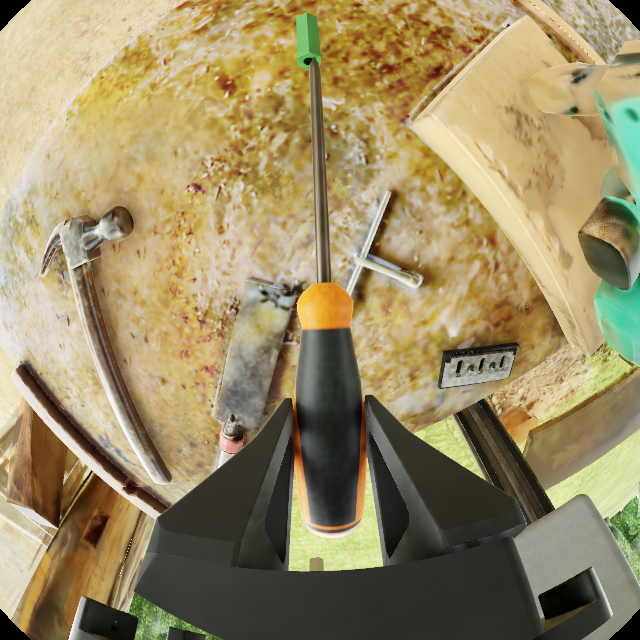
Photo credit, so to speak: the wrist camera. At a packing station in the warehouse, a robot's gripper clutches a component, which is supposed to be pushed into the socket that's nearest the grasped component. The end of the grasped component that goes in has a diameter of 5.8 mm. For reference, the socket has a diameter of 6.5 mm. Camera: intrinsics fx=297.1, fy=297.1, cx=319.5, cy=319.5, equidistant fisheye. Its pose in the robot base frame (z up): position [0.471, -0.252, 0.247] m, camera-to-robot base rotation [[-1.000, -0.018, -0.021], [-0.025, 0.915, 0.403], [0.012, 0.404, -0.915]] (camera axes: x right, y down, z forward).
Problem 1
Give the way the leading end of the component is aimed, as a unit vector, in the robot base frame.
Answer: [0.06, -0.92, -0.40]
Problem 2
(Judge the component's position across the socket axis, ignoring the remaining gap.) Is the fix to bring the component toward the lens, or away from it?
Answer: Away from the lens, 4.0 mm.
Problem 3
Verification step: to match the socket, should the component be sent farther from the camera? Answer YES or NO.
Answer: YES
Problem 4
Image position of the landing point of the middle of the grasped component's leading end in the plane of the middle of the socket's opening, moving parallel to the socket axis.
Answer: (314, 56)
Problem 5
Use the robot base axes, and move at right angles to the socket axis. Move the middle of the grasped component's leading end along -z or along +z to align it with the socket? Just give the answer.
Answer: -z
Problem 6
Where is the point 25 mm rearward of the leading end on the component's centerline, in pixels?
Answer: (315, 86)
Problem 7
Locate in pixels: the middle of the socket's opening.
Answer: (309, 61)
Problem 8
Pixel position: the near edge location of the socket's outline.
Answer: (308, 57)
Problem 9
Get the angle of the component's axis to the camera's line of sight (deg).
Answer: 40
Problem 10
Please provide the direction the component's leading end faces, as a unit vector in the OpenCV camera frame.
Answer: [-0.04, -1.00, -0.01]
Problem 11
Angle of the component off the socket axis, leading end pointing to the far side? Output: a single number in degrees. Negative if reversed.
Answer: 1
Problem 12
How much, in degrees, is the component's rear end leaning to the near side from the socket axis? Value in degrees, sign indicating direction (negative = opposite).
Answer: 1
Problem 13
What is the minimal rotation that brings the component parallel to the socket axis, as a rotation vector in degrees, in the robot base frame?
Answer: [0, 0, 1]
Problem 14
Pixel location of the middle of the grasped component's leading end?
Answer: (314, 57)
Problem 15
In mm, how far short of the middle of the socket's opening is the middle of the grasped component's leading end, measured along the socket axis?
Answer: 1.3 mm
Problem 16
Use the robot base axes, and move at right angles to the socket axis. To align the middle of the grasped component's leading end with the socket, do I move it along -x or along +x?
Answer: +x
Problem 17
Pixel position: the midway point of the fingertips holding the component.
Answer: (328, 407)
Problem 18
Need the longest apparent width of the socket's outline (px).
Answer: 12
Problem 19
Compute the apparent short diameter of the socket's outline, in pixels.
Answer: 8
